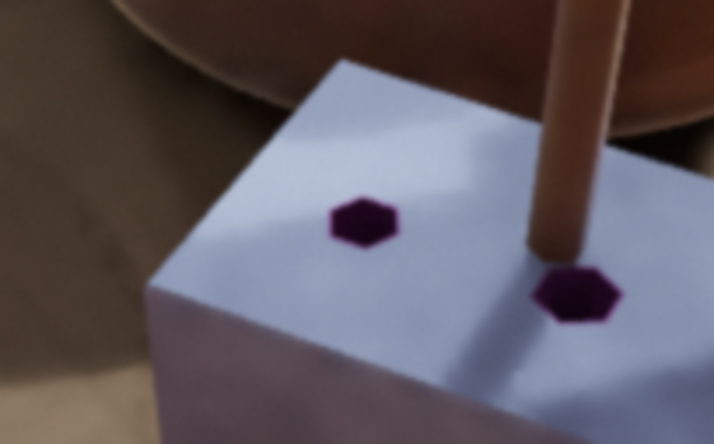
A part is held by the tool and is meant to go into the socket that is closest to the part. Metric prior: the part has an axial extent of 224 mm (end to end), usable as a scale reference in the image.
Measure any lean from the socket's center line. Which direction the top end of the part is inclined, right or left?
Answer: It is inclined to the right.

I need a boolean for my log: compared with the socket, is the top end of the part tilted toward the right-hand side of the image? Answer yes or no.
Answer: yes

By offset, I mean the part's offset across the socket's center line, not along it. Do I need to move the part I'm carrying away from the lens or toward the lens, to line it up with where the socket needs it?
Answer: I need to move it toward the lens.

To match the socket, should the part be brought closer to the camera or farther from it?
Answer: Closer

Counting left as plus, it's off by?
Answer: 2 mm

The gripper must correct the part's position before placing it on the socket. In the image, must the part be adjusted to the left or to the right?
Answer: To the right

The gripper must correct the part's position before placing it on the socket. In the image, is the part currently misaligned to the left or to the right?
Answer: To the left

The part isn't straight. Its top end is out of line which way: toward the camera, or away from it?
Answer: away

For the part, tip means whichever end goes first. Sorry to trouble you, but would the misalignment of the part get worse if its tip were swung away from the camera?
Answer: No
